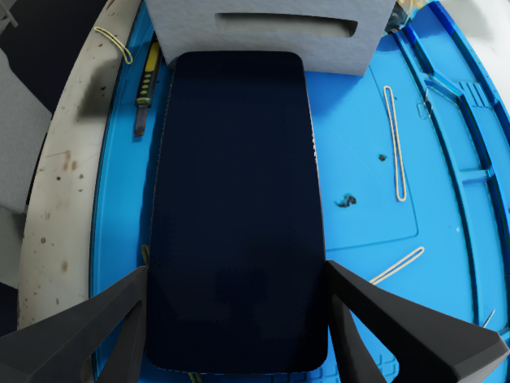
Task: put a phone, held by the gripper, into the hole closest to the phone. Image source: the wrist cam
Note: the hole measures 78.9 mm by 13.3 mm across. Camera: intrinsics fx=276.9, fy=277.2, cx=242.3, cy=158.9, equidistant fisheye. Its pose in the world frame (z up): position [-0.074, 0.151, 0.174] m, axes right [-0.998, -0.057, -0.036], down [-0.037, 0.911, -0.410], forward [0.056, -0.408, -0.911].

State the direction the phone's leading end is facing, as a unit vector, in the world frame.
[0.05, -1.00, -0.01]

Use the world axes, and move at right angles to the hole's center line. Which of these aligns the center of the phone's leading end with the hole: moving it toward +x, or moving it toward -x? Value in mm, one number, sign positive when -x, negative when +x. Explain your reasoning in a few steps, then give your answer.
Move to the right ≈ 27.1 mm, along [-1.00, 0.00, 0.00]
Move further from the camera ≈ -23.0 mm, along [0.00, 0.00, -1.00]
x: 27.1 × -1.0 + -23.0 × 0.0 = -27.1 mm
=> 27.1

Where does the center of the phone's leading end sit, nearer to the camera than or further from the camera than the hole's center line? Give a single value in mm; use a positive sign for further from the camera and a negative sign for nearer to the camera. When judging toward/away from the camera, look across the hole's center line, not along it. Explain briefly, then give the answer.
Leading end at (239, 54), hole at (287, 23)
Gap along the axis ≈ 2.6 mm
Pushed straight in, it lands at (239, 51)
Its miss has a component of 29.4 px further from the camera
Scale that way ≈ 1.28 px/mm
Offset = 29.4 / 1.28 = 23.0 mm
=> 23.0

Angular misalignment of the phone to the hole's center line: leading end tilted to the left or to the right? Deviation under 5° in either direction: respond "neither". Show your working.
Leading end at (239, 54)
50 mm back along its center line: (238, 123)
If it were straight, that would be at (232, 124)
The difference has a component of 5.4 px to the right
At about 1.99 px/mm, that's 5.4 / 1.99 = 2.7 mm
Its rear end leans asin(2.7 / 50) = 3° that way, so its leading end points to the left
=> neither

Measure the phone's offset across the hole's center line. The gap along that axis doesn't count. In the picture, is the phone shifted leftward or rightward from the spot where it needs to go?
It's shifted leftward.

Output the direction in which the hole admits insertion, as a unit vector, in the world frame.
[0.00, -1.00, 0.00]

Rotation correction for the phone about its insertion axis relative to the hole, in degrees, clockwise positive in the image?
-2

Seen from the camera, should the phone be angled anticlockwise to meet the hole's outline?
Yes

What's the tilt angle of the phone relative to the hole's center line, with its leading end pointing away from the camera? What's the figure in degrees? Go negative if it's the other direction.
1
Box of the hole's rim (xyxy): [214, 12, 357, 37]
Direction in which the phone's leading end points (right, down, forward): [0.00, -0.91, 0.42]
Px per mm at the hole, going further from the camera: 1.4
